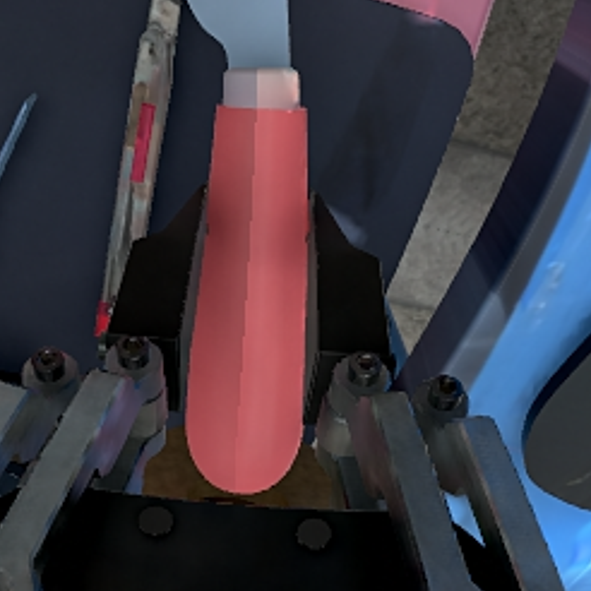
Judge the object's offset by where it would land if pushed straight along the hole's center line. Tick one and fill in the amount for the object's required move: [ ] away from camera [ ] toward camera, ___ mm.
Toward camera, 1.9 mm
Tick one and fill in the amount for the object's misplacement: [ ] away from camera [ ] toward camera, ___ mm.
Away from camera, 1.9 mm
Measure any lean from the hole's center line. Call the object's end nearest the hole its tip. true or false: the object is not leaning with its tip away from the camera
true
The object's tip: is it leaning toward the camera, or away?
toward
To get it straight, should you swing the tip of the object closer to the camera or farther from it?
farther
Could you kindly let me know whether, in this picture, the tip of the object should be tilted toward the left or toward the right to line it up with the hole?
The tip should be tilted toward the left.
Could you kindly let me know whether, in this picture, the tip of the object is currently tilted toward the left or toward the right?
The tip is tilted toward the right.
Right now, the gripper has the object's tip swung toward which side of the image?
Right
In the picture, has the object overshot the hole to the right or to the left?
It has overshot to the left.
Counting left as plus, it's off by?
1.9 mm
